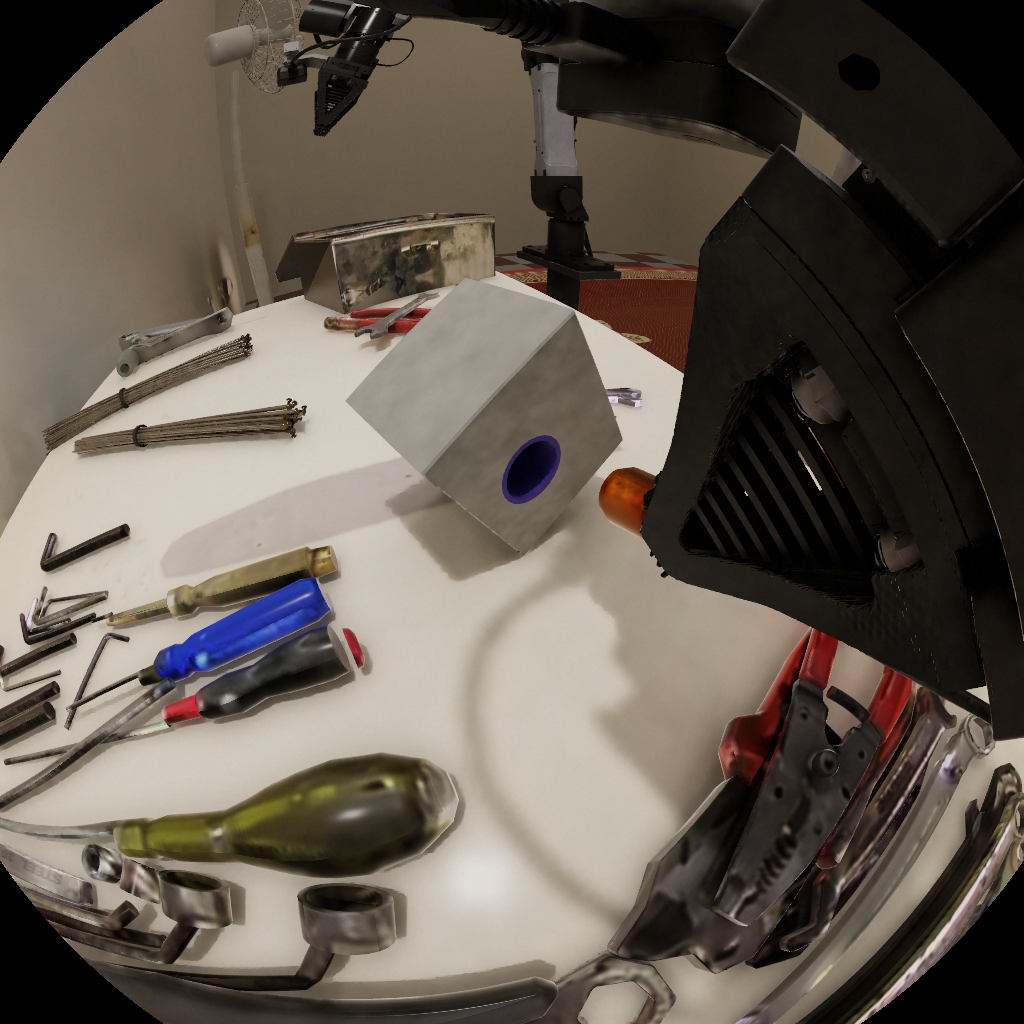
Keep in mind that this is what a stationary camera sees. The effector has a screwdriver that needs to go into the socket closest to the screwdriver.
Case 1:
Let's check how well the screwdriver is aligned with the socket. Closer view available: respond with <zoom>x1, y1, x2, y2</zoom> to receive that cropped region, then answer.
<zoom>430, 300, 670, 540</zoom>
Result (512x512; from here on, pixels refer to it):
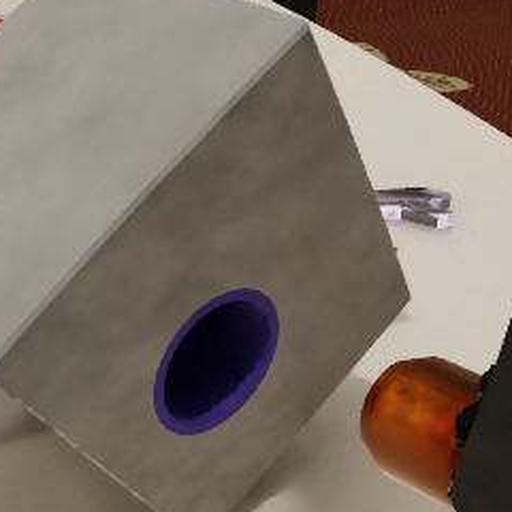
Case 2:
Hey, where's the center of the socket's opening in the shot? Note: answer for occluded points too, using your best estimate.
[219, 363]
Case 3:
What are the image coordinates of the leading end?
[396, 408]
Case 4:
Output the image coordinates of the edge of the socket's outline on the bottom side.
[177, 424]
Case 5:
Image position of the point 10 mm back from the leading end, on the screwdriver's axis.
[452, 435]
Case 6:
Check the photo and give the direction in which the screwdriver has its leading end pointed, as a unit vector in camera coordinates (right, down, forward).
[-0.58, -0.37, 0.72]
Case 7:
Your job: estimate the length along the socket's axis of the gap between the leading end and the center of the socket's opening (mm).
32.7 mm
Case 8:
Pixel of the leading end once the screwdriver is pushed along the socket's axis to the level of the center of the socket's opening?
[233, 300]
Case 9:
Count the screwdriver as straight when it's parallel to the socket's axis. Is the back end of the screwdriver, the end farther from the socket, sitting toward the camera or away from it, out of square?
Toward the camera
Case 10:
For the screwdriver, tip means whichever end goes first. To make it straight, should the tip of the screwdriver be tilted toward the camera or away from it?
The tip should be tilted 12.3° toward the camera.
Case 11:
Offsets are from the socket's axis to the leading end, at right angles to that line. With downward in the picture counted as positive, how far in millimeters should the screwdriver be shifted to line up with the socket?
+9.5 mm
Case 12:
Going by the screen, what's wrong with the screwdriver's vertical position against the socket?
It's high
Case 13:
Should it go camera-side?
No.
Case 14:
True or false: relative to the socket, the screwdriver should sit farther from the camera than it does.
True
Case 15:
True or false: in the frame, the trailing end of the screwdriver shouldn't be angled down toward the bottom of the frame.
False
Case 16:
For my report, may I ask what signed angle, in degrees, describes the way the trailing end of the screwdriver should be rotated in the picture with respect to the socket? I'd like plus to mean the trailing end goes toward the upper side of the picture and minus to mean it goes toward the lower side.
-7.1°
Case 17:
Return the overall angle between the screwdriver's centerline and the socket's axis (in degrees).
14.2°
